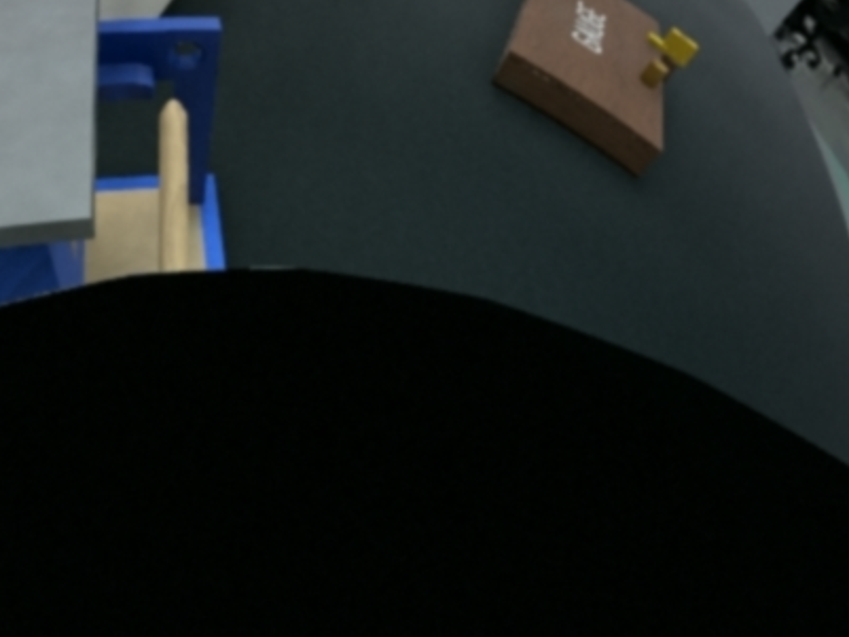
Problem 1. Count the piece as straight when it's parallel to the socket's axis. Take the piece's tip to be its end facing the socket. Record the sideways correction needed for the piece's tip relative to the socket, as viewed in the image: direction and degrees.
Left, 4.2°

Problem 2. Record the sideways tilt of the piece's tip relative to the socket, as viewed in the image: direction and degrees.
Right, 4.2°

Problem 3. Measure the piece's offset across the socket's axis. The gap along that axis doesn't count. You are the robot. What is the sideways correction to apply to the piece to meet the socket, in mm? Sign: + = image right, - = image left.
+5.7 mm

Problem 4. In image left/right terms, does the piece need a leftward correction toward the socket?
No

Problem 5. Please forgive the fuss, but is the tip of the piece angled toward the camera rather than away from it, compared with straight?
Yes

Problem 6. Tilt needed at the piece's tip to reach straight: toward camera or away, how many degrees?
Away, 10.3°

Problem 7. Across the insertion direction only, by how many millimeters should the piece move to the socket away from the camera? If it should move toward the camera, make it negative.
+2.5 mm
